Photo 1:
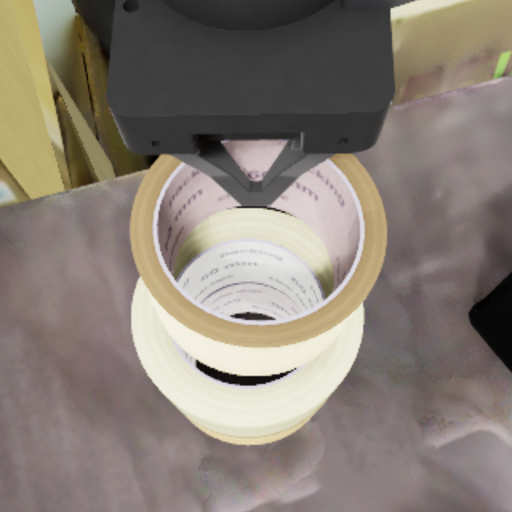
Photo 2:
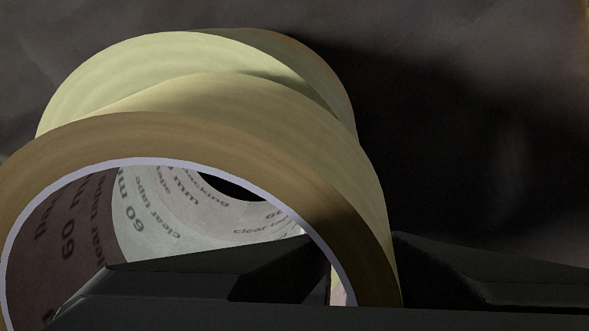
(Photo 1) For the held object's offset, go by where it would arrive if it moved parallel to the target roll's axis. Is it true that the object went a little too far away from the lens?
Yes

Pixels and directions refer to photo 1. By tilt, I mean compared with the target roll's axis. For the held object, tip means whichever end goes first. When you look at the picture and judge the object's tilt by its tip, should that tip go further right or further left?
The tip should go further right.

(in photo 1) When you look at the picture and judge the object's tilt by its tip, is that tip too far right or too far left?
The tip is too far left.

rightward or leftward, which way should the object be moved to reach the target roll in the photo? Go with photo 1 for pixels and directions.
leftward

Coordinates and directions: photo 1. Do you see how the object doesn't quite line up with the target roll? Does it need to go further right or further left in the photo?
It needs to go further left.
